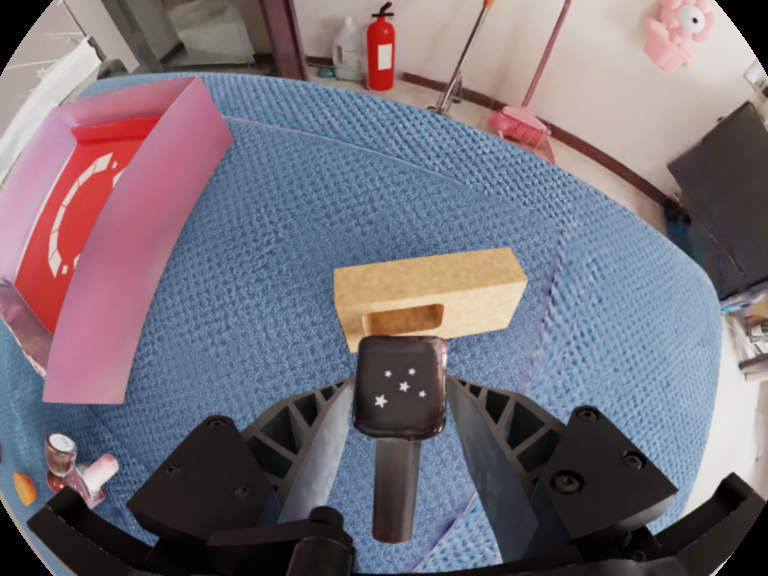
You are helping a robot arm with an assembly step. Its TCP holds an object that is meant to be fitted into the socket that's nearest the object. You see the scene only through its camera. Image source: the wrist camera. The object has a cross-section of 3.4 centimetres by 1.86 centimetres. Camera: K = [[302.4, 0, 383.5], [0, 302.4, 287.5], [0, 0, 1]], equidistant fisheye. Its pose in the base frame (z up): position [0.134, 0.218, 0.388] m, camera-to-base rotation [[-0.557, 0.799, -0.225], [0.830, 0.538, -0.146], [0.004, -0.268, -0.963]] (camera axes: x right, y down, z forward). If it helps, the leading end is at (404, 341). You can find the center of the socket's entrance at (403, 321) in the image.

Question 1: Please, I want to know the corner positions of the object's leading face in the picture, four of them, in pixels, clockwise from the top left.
(358, 334), (445, 334), (445, 347), (369, 347)

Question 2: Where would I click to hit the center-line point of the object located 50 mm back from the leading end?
(397, 469)

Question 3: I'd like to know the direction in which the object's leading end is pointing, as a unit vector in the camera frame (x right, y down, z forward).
[0.06, -0.90, 0.43]

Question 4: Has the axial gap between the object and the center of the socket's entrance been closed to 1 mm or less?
No

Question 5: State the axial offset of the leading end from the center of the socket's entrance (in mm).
12.4 mm

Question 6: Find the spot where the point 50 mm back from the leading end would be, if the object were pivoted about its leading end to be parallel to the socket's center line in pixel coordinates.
(427, 468)

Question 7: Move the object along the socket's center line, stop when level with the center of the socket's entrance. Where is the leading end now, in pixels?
(399, 316)

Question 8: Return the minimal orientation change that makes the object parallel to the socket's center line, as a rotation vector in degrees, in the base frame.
[6, -14, 11]

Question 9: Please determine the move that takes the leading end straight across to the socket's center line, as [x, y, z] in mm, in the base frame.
[0.1, 2.6, -3.9]

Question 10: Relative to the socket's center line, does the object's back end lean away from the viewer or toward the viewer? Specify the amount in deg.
Away, 13.3 degrees

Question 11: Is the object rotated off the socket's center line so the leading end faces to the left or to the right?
Right

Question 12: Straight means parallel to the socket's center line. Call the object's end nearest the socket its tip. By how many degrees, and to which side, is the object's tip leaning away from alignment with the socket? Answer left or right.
12.9 degrees, right

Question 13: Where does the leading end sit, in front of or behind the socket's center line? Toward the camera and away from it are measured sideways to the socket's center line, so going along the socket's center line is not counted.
In front

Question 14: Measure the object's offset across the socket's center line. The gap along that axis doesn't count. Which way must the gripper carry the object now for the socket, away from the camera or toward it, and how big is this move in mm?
Away from the camera, 4.5 mm.

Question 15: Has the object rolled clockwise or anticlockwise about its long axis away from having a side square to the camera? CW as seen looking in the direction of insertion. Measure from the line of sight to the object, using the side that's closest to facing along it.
Anticlockwise

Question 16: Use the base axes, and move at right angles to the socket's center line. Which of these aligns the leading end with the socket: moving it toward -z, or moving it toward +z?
-z

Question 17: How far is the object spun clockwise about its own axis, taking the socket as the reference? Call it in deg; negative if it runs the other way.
-7.8

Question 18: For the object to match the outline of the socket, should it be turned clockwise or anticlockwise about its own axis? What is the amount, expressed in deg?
Clockwise, 7.8 degrees

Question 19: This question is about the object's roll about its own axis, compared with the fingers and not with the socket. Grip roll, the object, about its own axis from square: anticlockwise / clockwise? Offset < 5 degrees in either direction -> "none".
Anticlockwise

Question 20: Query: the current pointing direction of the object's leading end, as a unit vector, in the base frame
[-0.85, -0.49, -0.17]
